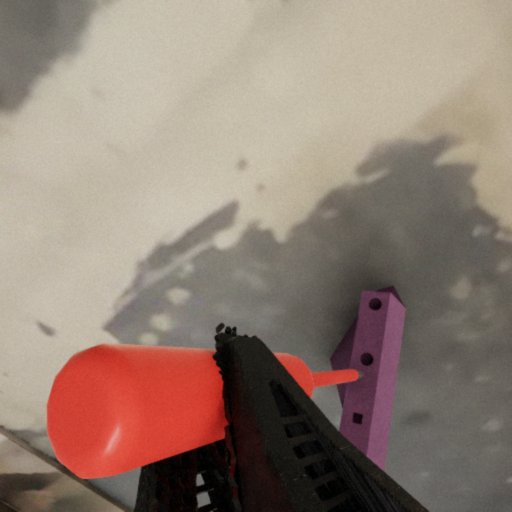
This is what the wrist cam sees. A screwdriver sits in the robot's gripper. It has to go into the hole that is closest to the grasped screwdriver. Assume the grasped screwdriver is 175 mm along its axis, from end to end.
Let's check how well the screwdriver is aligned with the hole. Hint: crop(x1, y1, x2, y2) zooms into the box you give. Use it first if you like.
crop(300, 340, 400, 440)
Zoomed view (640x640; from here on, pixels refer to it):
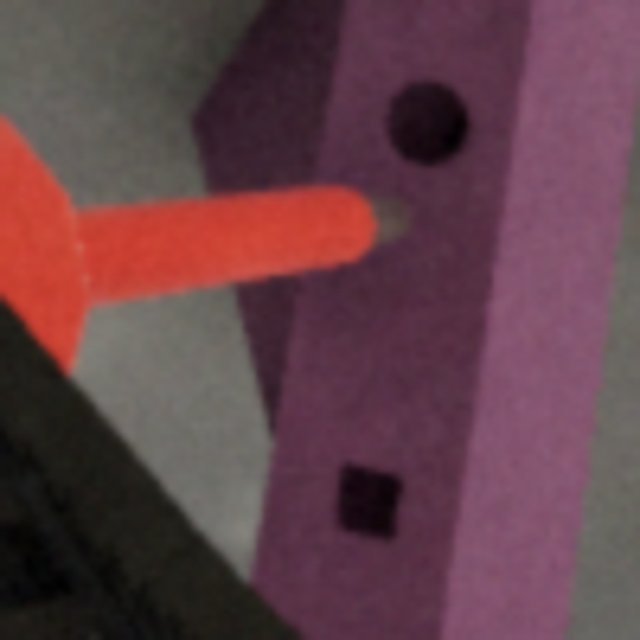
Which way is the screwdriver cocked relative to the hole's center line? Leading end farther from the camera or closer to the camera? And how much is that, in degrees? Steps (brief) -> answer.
Leading end at (392, 217)
50 mm back along its center line: (171, 247)
If it were straight, that would be at (154, 117)
The difference has a component of 63.0 px closer to the camera
At about 13.97 px/mm, that's 63.0 / 13.97 = 4.5 mm
Its tail end leans asin(4.5 / 50) = 5° that way, so its leading end points farther from the camera
So: 5° farther
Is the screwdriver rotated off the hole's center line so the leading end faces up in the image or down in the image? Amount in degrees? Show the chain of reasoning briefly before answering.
Leading end at (392, 217)
50 mm back along its center line: (171, 247)
If it were straight, that would be at (154, 117)
The difference has a component of 109.0 px down in the image
At about 14.98 px/mm, that's 109.0 / 14.98 = 7.3 mm
Its tail end leans asin(7.3 / 50) = 8° that way, so its leading end points up in the image
So: 8° up
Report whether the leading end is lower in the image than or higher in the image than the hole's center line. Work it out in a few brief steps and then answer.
Leading end at (392, 217), hole at (426, 123)
Gap along the axis ≈ 6.2 mm
Pushed straight in, it lands at (416, 227)
Its miss has a component of 98.7 px down in the image
Scale that way ≈ 11.9 px/mm
Offset = 98.7 / 11.9 = 8.3 mm
So: Lower
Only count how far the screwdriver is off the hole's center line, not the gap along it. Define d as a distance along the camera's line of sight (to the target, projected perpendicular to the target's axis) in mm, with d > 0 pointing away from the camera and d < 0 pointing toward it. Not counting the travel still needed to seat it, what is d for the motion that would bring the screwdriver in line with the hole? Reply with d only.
2.6
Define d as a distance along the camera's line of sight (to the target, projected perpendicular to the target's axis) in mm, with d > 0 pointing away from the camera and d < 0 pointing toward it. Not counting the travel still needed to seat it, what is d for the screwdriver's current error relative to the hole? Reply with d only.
-2.6
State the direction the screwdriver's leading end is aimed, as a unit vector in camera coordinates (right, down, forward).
[0.50, 0.19, 0.84]
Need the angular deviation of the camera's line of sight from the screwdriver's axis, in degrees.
17
